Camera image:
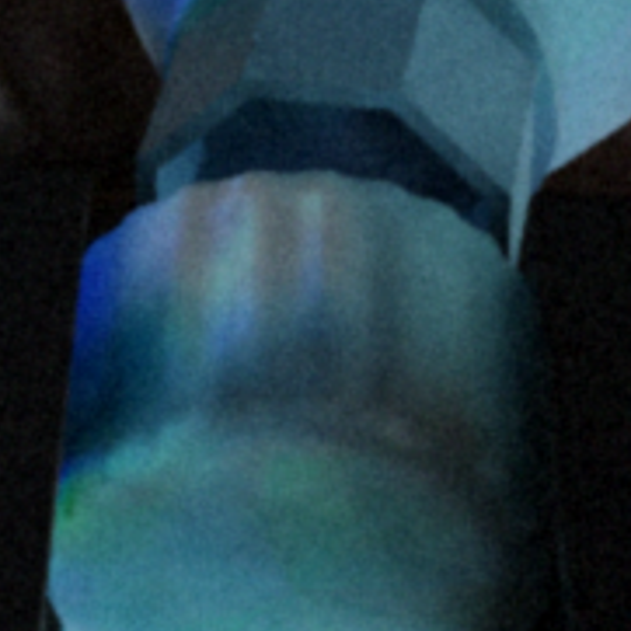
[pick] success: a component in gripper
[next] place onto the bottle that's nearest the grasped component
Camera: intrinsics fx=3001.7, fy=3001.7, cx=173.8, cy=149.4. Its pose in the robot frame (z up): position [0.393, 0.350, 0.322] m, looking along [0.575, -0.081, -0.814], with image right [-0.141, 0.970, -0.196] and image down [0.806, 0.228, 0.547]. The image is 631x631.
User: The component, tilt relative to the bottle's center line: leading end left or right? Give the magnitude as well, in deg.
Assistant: 10° left

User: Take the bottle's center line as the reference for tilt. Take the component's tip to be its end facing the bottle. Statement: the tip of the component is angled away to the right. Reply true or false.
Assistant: false

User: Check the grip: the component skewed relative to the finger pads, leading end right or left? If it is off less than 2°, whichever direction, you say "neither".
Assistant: neither

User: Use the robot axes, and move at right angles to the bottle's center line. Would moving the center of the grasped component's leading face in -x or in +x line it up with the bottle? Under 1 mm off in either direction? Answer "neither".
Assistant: -x

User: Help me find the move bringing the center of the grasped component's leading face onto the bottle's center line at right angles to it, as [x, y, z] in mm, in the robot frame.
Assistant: [-1.8, -0.2, 0.0]

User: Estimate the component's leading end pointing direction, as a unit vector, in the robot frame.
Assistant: [-0.13, -0.17, -0.98]

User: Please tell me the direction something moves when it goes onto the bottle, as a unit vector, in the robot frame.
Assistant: [0.00, 0.00, -1.00]

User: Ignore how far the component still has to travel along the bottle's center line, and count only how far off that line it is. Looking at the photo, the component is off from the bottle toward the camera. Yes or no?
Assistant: No

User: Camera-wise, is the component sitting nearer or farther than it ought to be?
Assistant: farther

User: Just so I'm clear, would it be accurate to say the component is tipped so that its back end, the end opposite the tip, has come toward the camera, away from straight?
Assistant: No

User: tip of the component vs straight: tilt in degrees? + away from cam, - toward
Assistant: -7°
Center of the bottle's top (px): (320, 243)
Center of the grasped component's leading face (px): (296, 347)
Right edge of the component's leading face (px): (540, 381)
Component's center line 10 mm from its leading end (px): (294, 465)
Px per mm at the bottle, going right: 15.2
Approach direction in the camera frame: [0.20, -0.55, 0.81]
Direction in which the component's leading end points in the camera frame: [0.04, -0.68, 0.73]
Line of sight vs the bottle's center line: 36°
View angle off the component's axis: 47°
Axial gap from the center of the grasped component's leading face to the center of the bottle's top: 9.0 mm
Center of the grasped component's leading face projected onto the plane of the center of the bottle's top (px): (319, 265)
